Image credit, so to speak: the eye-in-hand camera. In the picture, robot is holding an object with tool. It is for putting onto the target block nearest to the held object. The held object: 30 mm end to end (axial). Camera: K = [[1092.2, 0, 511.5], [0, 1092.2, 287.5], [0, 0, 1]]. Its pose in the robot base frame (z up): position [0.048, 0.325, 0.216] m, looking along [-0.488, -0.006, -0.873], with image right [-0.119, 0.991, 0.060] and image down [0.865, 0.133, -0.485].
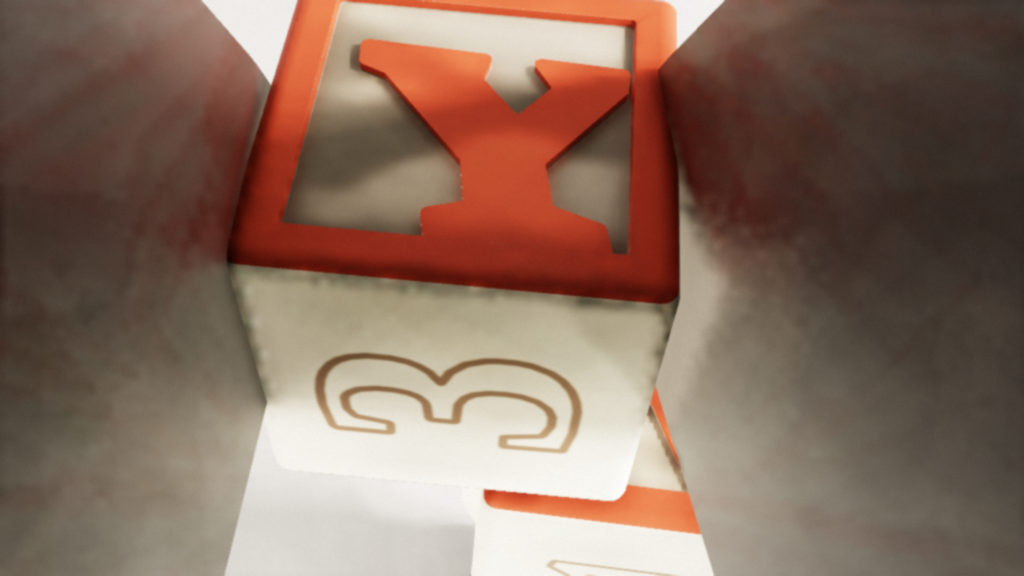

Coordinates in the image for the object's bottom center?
(467, 344)
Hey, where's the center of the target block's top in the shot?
(659, 374)
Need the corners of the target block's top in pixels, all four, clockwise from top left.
(519, 220), (815, 260), (821, 552), (479, 506)
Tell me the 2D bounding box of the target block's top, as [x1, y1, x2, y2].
[479, 220, 821, 552]
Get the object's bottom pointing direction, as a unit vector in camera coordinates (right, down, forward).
[-0.04, 0.59, 0.81]
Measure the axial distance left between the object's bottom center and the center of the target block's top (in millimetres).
2.0 mm
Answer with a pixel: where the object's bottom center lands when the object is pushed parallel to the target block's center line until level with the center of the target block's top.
(466, 354)
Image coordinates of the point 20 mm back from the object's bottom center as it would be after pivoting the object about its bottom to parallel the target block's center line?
(473, 231)
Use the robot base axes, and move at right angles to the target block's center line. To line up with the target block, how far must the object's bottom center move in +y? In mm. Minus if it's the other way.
18.4
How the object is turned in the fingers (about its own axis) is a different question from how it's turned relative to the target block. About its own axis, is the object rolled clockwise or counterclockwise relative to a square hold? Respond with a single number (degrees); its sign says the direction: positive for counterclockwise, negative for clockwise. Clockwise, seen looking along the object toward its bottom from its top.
-7.5
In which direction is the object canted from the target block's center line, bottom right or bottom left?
Right
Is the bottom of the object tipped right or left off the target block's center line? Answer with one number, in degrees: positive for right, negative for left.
2.5
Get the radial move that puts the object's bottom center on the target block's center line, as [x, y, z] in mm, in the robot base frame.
[-0.5, 18.4, 0.0]
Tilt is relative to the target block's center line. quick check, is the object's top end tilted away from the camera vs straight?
yes
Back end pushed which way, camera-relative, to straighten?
Toward the camera.
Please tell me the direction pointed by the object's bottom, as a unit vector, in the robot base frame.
[0.12, 0.03, -0.99]
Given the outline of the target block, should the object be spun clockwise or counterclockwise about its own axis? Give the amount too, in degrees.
Clockwise, 1.7°
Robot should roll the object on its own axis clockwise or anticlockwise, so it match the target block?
clockwise
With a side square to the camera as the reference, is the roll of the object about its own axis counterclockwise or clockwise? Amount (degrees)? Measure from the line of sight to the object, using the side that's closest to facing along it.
Clockwise, 5.2°
